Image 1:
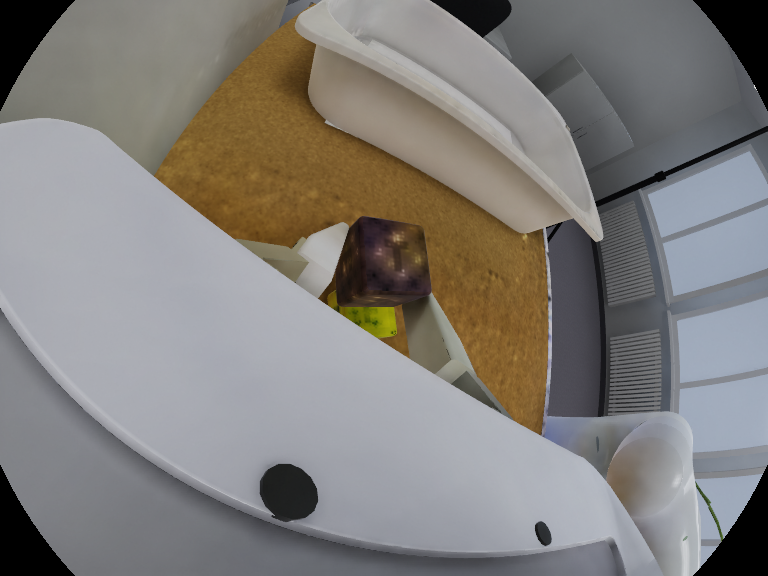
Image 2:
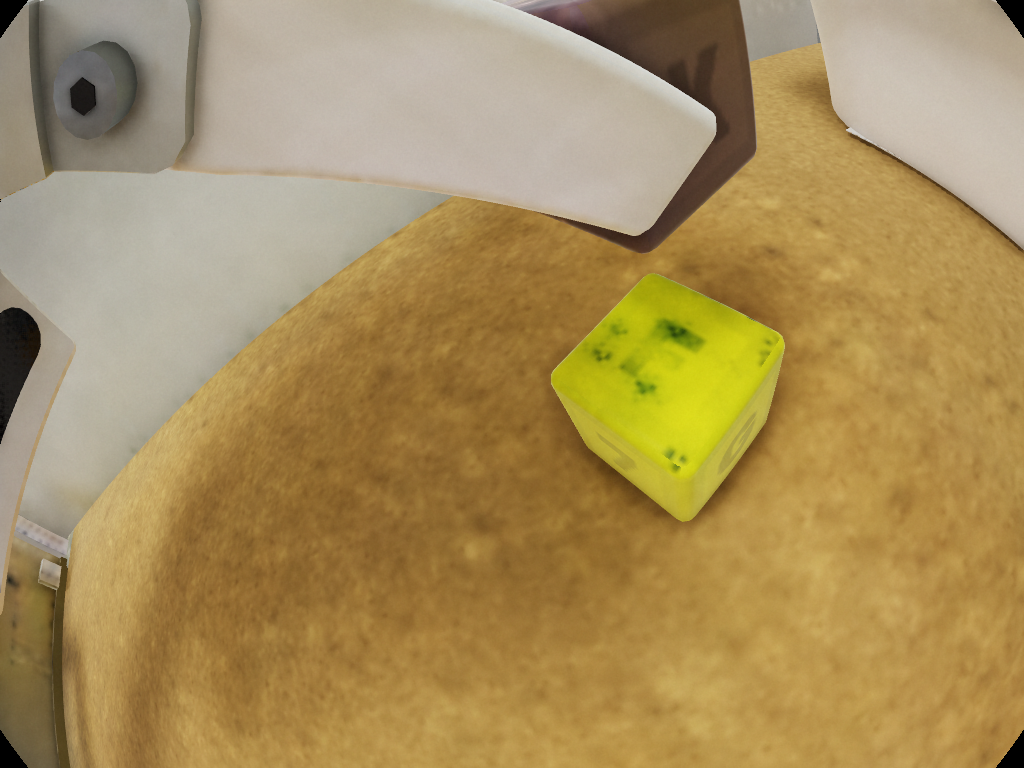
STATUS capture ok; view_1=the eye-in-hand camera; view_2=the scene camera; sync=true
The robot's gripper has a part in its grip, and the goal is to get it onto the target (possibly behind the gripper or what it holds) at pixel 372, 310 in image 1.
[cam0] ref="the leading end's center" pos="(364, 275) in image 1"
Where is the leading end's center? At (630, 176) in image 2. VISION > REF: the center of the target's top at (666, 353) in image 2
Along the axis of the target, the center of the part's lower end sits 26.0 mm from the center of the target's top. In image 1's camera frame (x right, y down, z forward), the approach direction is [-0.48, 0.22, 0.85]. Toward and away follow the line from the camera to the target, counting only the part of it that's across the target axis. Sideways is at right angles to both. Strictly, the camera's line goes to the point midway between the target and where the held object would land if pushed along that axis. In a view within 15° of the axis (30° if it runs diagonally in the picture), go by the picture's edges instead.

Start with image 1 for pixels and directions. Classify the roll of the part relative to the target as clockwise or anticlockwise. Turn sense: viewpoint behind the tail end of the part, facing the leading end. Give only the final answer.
Clockwise
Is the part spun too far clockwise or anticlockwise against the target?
clockwise
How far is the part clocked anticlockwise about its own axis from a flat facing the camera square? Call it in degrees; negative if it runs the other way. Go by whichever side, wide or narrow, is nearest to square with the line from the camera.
-31.1
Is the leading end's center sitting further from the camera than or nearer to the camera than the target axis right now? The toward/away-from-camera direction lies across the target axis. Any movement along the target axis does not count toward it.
Nearer
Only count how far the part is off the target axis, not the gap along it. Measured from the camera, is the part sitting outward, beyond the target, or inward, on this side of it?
Inward
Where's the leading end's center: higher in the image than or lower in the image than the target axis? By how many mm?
Higher, 21 mm
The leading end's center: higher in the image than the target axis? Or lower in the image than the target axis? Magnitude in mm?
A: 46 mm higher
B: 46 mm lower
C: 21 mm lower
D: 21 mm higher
D
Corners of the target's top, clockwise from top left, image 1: (344, 283), (391, 283), (398, 334), (349, 339)
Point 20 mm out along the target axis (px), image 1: (386, 304)
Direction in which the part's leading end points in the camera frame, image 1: [-0.48, 0.22, 0.85]
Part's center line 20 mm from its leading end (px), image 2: (602, 79)
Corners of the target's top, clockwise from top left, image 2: (649, 267), (787, 333), (684, 475), (545, 373)
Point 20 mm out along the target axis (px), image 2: (654, 280)
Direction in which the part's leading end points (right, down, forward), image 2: [0.37, 0.52, 0.77]
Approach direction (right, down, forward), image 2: [0.38, 0.52, 0.77]
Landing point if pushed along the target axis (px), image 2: (652, 273)
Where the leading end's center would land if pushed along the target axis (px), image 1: (347, 286)
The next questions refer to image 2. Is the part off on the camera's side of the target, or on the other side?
the other side
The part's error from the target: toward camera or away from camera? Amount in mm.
Away from camera, 22 mm.
